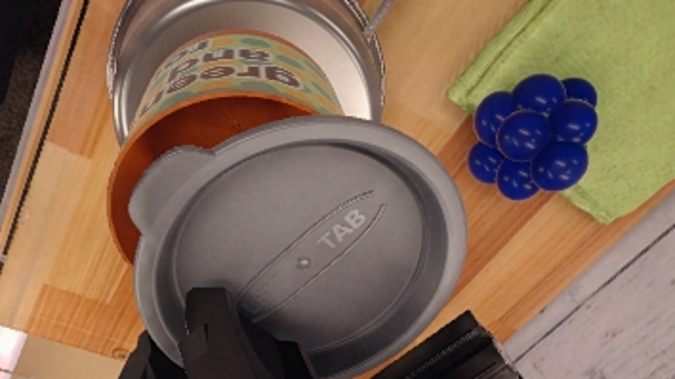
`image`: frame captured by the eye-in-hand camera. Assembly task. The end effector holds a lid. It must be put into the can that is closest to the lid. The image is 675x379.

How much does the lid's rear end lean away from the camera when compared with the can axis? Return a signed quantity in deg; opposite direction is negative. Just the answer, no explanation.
-1.0

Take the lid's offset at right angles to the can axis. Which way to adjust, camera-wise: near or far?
Far.

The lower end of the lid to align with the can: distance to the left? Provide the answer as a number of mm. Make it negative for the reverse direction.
12

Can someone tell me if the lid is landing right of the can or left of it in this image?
It's landing right of it.
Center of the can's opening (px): [244, 221]
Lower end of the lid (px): [302, 262]
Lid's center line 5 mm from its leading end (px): [308, 276]
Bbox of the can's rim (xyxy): [111, 96, 370, 315]
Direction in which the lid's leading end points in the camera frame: [-0.22, -0.59, 0.78]
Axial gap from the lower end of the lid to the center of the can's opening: 21 mm
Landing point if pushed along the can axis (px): [294, 207]
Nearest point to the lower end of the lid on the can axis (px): [245, 278]
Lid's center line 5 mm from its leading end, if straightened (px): [305, 277]
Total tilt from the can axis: 7.5°
